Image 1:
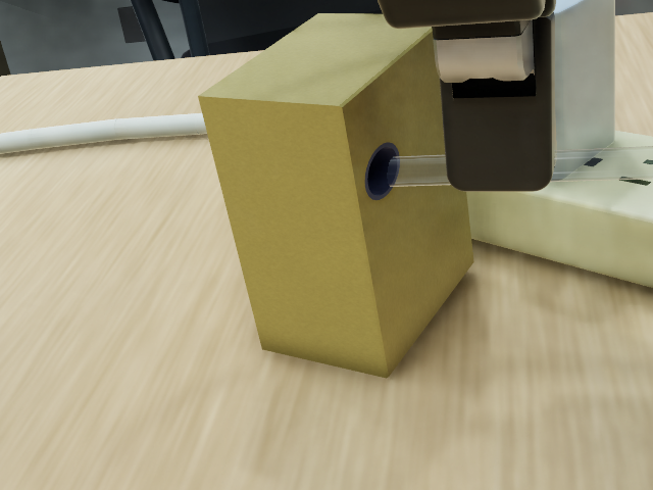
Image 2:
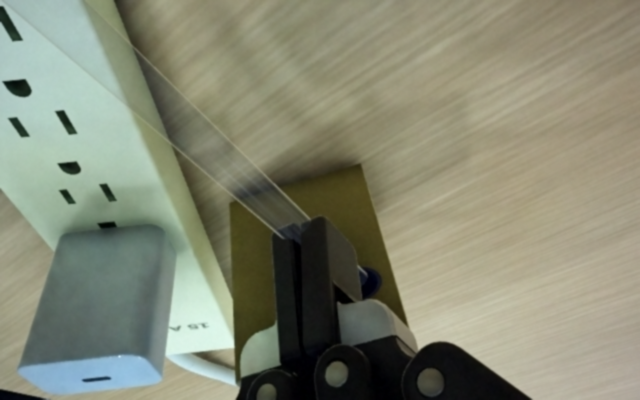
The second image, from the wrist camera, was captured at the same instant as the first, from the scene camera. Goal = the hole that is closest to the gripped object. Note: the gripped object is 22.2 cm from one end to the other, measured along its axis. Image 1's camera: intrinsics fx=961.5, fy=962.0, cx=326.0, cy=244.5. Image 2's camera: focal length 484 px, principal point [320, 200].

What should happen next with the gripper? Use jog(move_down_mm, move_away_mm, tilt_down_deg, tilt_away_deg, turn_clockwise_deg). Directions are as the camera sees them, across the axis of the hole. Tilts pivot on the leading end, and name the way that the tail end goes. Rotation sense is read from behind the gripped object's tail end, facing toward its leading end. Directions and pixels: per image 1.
jog(0.1, -0.1, 8, -11, 0)
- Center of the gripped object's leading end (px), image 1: [392, 171]
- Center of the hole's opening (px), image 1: [382, 171]
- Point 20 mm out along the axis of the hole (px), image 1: [464, 179]
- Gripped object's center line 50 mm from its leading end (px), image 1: [623, 163]
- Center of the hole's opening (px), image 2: [355, 284]
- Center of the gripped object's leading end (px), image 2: [353, 280]
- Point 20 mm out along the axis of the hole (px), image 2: [341, 251]
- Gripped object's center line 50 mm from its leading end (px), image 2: [265, 200]
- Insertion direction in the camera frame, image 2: [0.26, 0.61, 0.75]
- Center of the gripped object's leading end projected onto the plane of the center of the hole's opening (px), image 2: [355, 284]
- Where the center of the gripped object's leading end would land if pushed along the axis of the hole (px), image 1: [383, 170]
